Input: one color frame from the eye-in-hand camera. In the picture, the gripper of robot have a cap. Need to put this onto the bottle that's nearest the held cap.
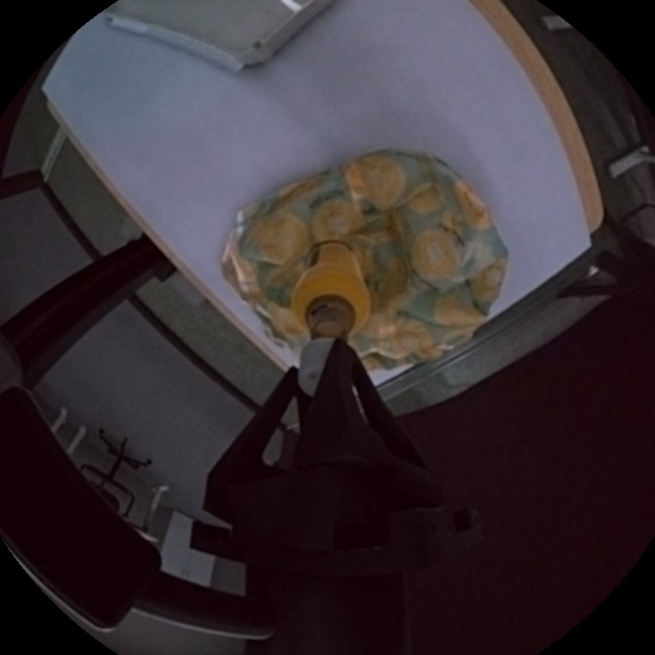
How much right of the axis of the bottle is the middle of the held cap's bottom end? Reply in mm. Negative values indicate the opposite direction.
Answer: 0

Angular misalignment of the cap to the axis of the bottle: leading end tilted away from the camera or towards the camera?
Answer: towards

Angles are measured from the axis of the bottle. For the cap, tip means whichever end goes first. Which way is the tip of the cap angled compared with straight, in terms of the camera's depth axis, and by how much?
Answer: Toward the camera, 8°
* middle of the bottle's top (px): (329, 336)
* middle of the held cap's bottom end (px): (327, 357)
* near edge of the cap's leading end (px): (328, 337)
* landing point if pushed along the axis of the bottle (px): (328, 336)
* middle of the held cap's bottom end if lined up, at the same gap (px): (328, 356)
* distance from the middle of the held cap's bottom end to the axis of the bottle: 0 mm
